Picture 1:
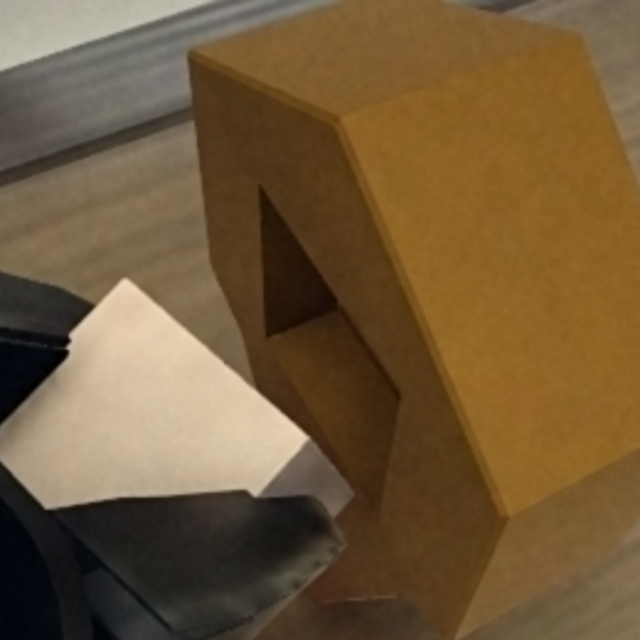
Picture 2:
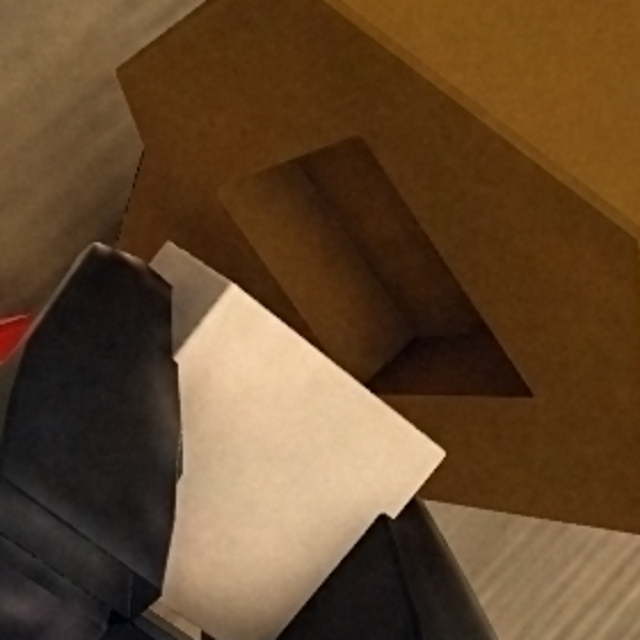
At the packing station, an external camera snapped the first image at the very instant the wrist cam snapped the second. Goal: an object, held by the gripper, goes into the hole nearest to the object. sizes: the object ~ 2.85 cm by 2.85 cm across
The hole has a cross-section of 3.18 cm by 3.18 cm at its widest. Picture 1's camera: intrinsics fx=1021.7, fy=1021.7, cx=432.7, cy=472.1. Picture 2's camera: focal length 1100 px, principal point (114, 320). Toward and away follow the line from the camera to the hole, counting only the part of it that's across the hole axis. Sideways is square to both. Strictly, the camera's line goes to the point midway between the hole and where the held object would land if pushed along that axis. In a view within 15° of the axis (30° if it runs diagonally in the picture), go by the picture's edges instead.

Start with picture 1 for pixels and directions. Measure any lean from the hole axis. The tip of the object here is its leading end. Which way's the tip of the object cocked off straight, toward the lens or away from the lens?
Toward
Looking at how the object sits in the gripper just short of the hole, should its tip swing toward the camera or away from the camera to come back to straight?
Its tip should swing 9° away from the camera.
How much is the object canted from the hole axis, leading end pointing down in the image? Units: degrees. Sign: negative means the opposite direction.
-23
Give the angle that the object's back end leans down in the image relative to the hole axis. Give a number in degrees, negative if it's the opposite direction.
+23
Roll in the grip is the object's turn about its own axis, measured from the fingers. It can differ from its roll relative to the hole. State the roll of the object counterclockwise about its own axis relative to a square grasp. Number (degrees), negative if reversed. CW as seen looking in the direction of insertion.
0
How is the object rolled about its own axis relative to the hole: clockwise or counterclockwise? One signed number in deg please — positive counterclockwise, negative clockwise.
-3
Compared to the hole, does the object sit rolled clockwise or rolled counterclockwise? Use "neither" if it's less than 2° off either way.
Clockwise
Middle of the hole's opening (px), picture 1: (322, 362)
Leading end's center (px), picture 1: (250, 394)
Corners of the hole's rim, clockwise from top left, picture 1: (258, 182), (401, 393), (378, 519), (265, 339)
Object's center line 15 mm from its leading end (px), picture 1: (164, 487)
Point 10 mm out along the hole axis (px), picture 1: (249, 395)
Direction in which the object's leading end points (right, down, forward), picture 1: [0.66, -0.74, 0.11]
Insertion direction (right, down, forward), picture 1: [0.84, -0.42, 0.33]
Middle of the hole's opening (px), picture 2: (357, 282)
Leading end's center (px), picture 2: (296, 337)
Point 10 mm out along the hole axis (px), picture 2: (295, 339)
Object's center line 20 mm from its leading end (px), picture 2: (180, 482)
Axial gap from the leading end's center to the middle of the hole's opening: 9.8 mm
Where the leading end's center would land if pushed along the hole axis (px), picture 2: (356, 282)
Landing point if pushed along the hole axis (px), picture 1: (322, 362)
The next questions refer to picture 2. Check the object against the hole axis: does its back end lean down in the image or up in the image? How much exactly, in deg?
Down, 9°
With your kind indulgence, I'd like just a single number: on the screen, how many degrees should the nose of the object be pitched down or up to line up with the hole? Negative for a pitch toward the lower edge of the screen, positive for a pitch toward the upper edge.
-9°
